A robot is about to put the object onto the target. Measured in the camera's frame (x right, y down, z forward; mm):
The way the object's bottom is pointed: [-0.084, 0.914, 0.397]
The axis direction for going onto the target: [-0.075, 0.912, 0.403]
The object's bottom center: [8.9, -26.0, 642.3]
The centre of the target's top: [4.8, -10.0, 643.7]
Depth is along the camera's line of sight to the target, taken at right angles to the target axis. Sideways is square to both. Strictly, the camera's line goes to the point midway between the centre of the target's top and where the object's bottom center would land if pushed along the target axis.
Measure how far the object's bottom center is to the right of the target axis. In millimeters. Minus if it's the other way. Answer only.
2.8

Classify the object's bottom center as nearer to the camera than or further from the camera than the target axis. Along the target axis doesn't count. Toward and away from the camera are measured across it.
further

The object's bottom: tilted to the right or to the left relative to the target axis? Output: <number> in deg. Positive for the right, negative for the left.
-1
